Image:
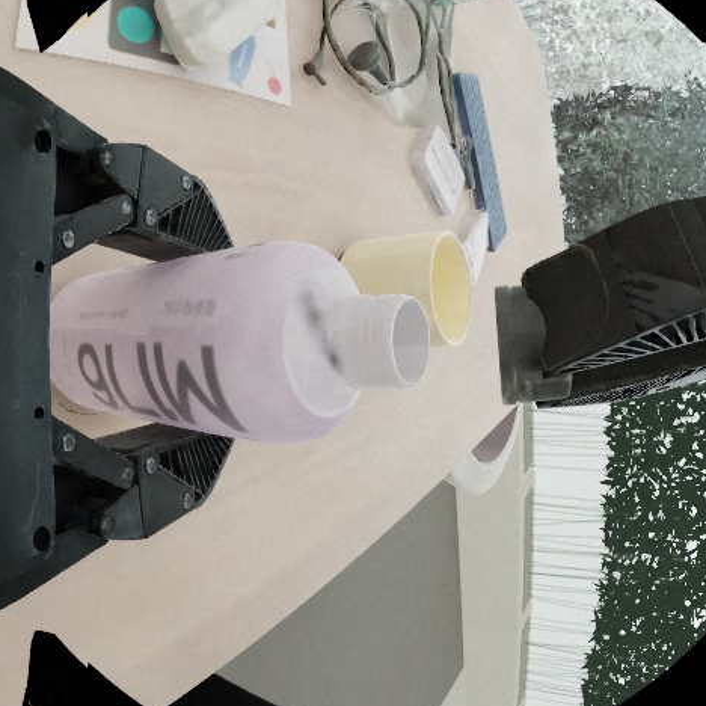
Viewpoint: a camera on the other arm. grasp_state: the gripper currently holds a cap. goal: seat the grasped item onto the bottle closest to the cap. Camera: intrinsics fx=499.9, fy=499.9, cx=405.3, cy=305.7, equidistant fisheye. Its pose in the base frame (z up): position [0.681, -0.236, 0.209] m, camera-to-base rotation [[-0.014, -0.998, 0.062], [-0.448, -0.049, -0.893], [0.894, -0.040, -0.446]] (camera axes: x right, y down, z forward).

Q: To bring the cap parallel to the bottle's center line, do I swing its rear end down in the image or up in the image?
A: Down
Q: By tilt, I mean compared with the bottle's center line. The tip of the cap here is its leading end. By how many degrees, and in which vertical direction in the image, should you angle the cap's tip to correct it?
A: 3° up
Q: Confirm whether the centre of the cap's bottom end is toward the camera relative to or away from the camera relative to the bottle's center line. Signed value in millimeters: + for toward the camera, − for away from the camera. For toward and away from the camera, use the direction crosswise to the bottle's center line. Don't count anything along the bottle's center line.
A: -5.6
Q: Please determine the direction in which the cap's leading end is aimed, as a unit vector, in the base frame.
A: [-0.05, 0.26, -0.96]
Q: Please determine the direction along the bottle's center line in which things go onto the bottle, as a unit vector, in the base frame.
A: [0.00, 0.00, -1.00]
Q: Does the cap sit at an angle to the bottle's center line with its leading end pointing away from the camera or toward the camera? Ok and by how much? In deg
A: Toward, 15°
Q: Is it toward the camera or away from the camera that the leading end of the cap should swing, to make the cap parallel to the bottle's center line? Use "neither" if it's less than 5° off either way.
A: Away
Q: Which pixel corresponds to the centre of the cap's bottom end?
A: (498, 345)
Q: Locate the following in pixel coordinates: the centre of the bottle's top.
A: (411, 341)
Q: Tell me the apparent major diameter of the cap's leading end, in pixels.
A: 119 px
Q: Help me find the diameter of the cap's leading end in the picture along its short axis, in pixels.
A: 2 px
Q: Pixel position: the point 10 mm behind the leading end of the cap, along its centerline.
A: (537, 343)
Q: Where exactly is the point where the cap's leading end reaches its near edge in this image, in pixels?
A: (497, 345)
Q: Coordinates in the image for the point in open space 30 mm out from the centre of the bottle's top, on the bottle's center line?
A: (523, 339)
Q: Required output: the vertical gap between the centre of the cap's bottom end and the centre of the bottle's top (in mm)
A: 22.1 mm
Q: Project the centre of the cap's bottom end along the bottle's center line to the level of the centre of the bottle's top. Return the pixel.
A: (420, 346)
